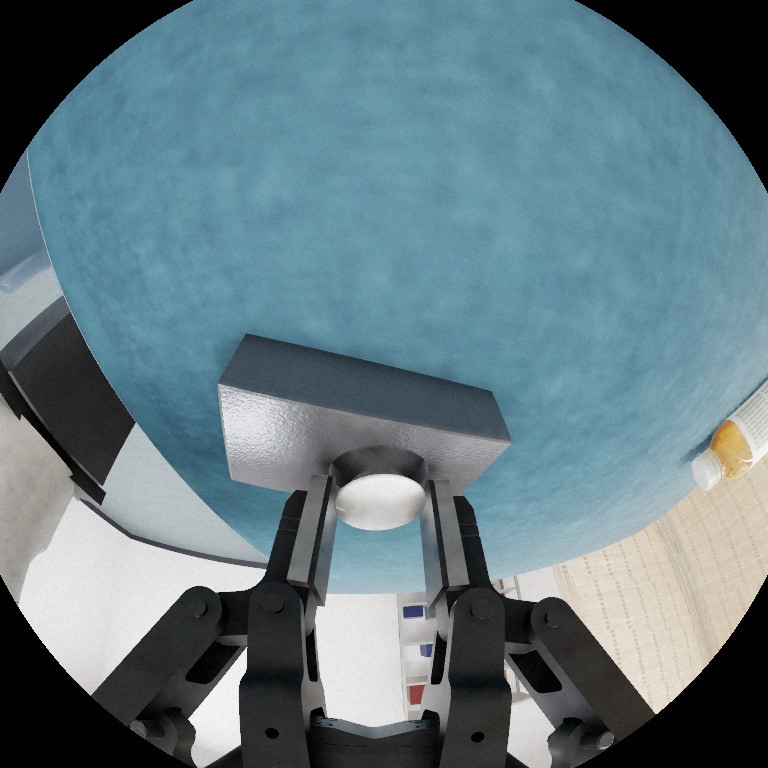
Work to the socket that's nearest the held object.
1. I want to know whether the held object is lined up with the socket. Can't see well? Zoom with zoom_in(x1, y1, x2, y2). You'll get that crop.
zoom_in(290, 390, 460, 560)
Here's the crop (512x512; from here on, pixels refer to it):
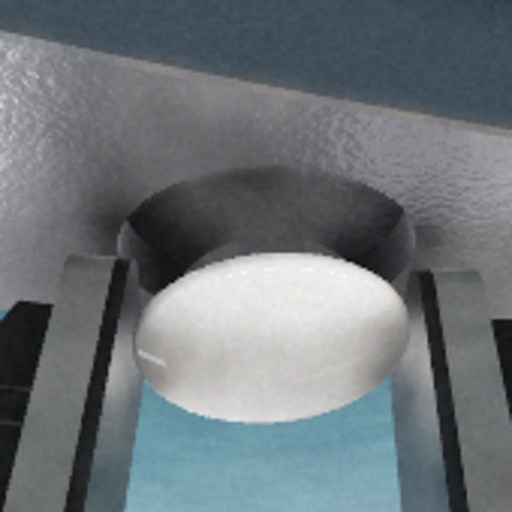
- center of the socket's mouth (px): (266, 254)
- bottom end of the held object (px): (267, 295)
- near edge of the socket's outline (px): (264, 166)
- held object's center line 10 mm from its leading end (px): (274, 369)
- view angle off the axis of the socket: 59°
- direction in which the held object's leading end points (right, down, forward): [-0.09, -0.51, 0.86]
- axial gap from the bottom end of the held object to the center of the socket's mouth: 4.8 mm
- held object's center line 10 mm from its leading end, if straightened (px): (269, 378)
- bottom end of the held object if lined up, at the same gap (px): (267, 292)
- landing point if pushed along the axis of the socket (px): (266, 257)

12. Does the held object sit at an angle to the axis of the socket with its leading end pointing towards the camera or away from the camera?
away

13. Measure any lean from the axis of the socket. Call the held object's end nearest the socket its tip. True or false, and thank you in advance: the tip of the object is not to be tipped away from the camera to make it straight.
True

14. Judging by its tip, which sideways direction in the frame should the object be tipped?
Right
